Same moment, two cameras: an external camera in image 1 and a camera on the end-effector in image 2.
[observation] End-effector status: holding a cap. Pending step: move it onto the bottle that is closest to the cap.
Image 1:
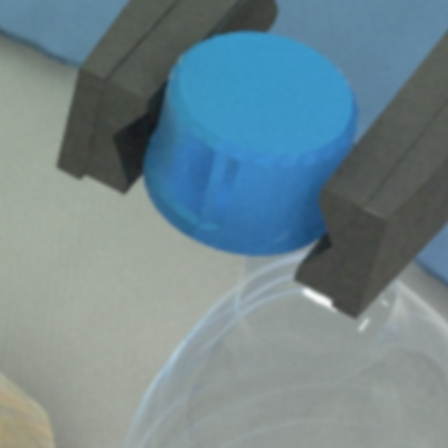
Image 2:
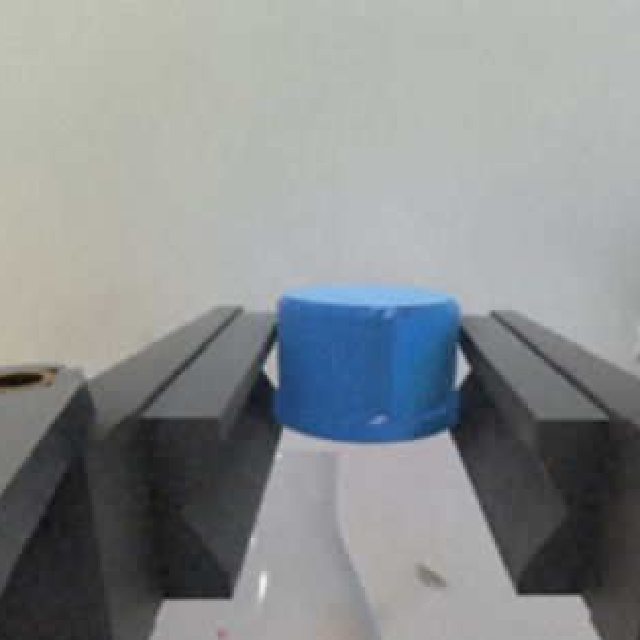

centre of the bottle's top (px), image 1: (317, 283)
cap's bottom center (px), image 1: (242, 184)
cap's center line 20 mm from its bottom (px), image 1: (265, 95)
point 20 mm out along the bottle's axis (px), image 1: (316, 221)
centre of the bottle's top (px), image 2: (270, 449)
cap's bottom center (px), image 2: (366, 410)
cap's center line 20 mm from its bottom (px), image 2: (368, 298)
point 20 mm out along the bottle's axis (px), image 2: (278, 343)
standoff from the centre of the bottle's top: 0.85 cm
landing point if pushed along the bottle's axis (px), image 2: (363, 458)
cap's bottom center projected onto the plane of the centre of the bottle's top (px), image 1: (243, 210)
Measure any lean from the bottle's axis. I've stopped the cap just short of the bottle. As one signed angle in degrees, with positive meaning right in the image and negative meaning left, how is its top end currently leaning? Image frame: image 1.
12°
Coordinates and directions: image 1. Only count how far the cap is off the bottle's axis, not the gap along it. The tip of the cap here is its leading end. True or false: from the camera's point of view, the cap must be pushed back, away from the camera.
False
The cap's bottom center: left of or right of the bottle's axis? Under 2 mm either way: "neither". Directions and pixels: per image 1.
left
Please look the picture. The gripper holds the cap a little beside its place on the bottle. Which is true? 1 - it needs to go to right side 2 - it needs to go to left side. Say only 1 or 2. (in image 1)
1
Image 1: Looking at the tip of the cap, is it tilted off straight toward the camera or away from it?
Toward
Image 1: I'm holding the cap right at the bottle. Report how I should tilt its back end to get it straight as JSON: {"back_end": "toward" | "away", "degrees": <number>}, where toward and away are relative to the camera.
{"back_end": "toward", "degrees": 15}
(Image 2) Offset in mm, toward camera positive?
7.2 mm
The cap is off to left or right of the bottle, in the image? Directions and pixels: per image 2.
Right
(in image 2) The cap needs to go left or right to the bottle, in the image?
Left
